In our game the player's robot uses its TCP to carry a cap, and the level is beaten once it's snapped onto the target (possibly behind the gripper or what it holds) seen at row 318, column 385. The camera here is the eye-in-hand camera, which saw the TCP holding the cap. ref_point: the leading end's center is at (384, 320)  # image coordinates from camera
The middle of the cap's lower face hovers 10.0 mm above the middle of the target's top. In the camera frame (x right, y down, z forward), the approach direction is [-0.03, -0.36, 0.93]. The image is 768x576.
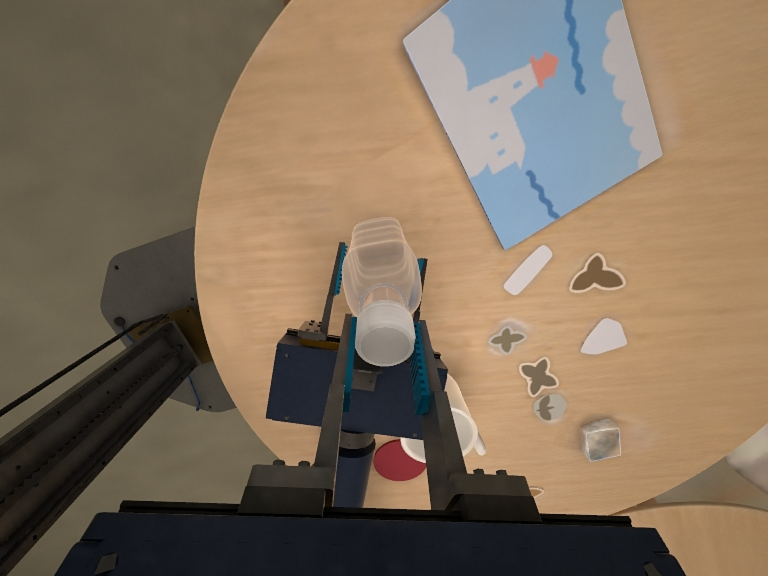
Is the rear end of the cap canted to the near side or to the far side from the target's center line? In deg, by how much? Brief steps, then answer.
Leading end at (384, 320)
20 mm back along its center line: (385, 344)
If it were straight, that would be at (385, 338)
The difference has a component of 6.5 px to the far side
At about 1.66 px/mm, that's 6.5 / 1.66 = 3.9 mm
Its rear end leans asin(3.9 / 20) = 11° that way, so its leading end points to the near side
So: 11 degrees to the far side

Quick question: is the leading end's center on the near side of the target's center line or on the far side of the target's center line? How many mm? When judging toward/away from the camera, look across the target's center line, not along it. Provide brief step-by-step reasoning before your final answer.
Leading end at (384, 320), target at (385, 318)
Gap along the axis ≈ 10.0 mm
Pushed straight on, it lands at (383, 313)
Its miss has a component of 5.0 px to the near side
Scale that way ≈ 1.46 px/mm
Offset = 5.0 / 1.46 = 3.4 mm
So: 3.4 mm to the near side

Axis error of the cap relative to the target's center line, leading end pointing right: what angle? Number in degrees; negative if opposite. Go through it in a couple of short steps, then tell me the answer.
Leading end at (384, 320)
20 mm back along its center line: (385, 344)
If it were straight, that would be at (385, 338)
The difference has a component of 0.7 px left
At about 1.9 px/mm, that's 0.7 / 1.9 = 0.4 mm
Its rear end leans asin(0.4 / 20) = 1° that way, so its leading end points right
So: 1

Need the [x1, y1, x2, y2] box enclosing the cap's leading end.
[357, 298, 411, 341]

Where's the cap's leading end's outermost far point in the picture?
(385, 341)

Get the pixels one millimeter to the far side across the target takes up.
1.5
